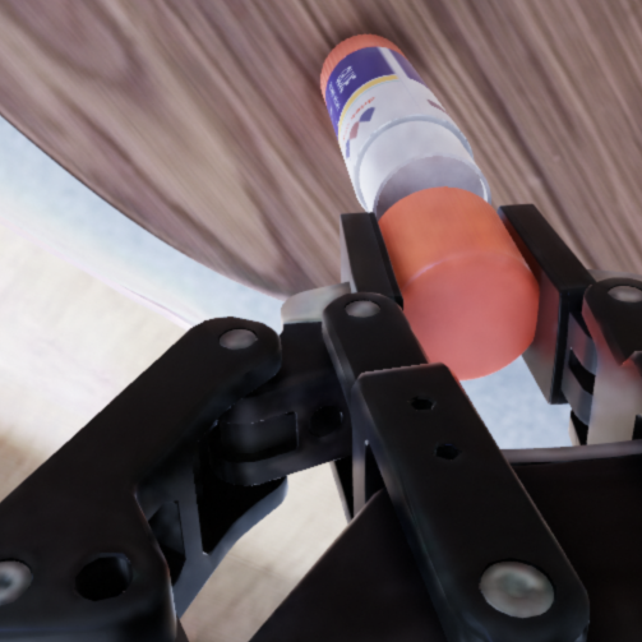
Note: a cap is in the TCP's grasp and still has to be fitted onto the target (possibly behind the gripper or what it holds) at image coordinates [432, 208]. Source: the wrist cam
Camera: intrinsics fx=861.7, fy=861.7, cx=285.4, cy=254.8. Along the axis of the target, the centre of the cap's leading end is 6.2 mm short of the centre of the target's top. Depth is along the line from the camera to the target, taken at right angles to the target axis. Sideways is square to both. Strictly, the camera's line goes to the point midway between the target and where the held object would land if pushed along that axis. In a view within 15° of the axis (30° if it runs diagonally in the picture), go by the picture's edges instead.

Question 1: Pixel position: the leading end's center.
(436, 249)

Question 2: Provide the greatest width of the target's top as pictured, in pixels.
122 px

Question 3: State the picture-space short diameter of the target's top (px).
107 px

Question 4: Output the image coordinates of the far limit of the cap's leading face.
(461, 300)

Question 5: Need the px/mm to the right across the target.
5.1

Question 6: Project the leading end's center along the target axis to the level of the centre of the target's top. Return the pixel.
(429, 235)

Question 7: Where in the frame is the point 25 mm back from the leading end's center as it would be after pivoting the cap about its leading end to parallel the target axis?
(467, 314)

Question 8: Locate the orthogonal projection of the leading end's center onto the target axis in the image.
(438, 221)

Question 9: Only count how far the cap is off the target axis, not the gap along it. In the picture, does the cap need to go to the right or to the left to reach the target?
It needs to go to the right.

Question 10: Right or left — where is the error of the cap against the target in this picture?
Left

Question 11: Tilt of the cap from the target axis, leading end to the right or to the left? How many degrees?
Right, 1 degree

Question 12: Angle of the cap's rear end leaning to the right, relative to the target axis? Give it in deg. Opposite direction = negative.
-1

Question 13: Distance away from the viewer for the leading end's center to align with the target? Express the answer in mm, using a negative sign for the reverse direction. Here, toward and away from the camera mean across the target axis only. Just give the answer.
-5.2

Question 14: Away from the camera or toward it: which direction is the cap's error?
Away from the camera.

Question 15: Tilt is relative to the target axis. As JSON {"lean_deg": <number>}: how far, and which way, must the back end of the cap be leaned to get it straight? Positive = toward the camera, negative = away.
{"lean_deg": 2}

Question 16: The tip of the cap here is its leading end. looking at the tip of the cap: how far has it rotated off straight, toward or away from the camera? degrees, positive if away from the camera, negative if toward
-2°
